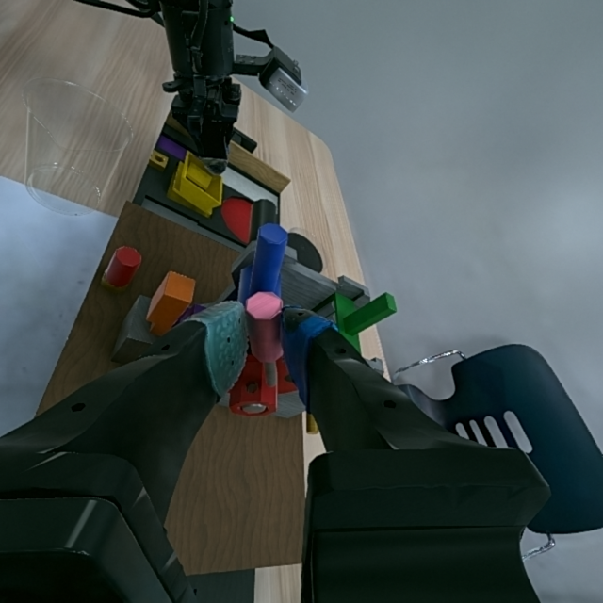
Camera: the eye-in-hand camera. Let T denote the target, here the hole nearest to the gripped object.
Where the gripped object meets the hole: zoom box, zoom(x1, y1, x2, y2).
zoom(230, 320, 330, 420)
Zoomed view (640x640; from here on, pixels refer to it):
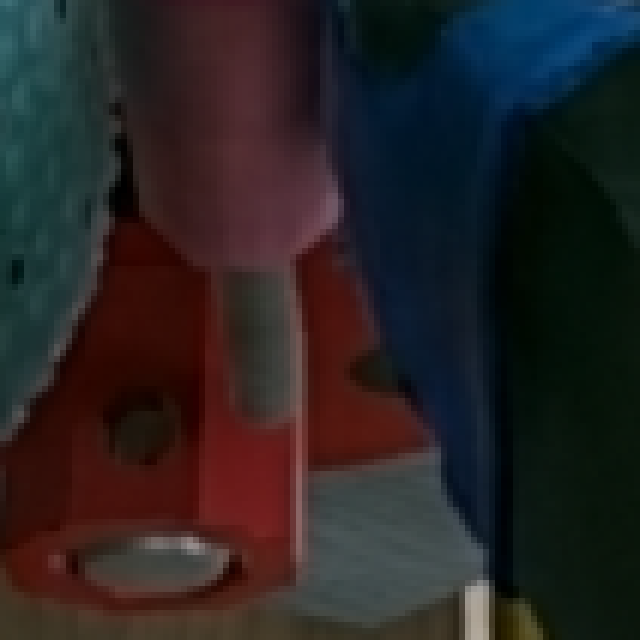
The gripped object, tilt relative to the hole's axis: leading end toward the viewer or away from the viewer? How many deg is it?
toward, 4°
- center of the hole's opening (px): (139, 425)
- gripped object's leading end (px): (267, 407)
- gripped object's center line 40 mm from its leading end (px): (236, 96)
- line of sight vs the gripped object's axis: 26°
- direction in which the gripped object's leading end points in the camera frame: [-0.03, 0.64, 0.77]
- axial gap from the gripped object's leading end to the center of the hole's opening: 1.3 mm
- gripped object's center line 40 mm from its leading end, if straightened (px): (228, 143)
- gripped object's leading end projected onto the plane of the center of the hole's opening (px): (268, 413)
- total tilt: 5°
